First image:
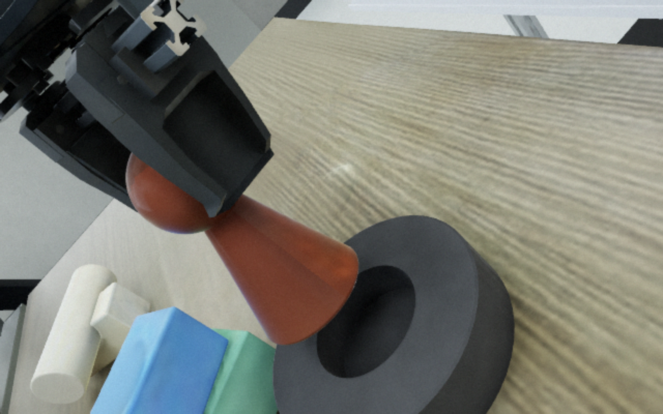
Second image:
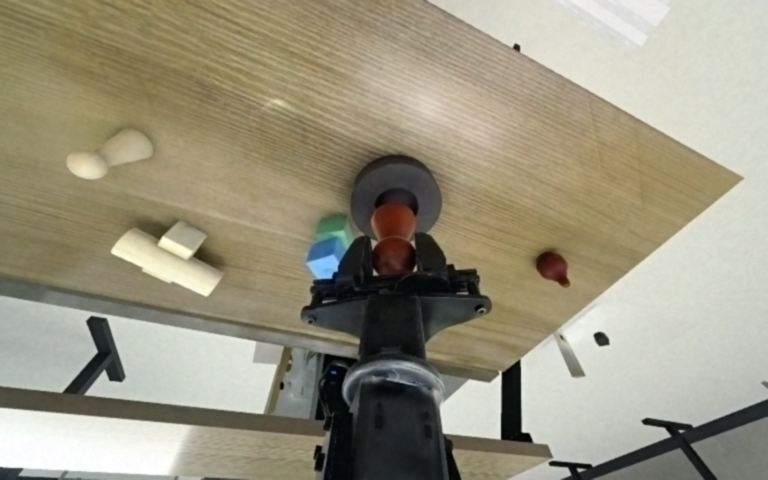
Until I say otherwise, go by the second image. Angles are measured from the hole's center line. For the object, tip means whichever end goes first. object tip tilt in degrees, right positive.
3

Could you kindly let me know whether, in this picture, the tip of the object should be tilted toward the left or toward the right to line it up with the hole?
The tip should be tilted toward the left.

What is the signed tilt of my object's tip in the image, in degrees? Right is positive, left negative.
3°

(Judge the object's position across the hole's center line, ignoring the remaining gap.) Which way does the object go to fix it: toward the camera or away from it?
Toward the camera, 2.4 mm.

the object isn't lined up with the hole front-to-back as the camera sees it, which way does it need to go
forward, toward the camera

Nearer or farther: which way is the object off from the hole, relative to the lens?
Farther

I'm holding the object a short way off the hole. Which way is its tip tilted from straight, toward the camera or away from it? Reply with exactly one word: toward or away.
away

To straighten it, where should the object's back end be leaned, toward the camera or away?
It should be leaned away from the camera.

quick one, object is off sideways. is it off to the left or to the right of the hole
to the left

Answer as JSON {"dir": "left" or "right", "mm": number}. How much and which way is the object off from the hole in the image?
{"dir": "left", "mm": 4.5}

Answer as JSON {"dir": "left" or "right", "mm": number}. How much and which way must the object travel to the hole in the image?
{"dir": "right", "mm": 4.5}
